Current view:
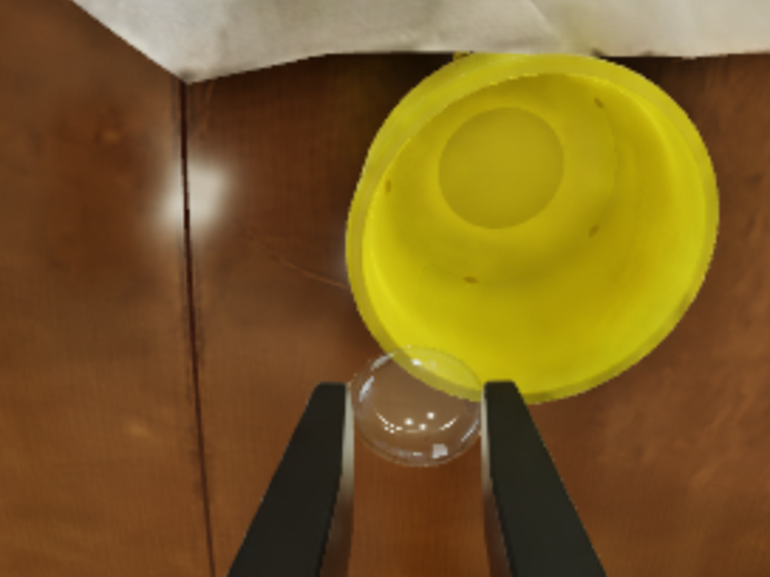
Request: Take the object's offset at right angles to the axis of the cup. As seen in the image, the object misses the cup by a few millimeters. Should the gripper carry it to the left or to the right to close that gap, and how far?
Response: To the right, 24.2 mm
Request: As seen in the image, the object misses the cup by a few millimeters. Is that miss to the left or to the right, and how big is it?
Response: To the left, 24.2 mm
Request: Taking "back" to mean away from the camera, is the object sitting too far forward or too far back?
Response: too far back
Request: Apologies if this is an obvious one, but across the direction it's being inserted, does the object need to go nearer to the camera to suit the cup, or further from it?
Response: nearer
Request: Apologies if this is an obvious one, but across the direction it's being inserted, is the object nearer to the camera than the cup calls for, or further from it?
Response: further
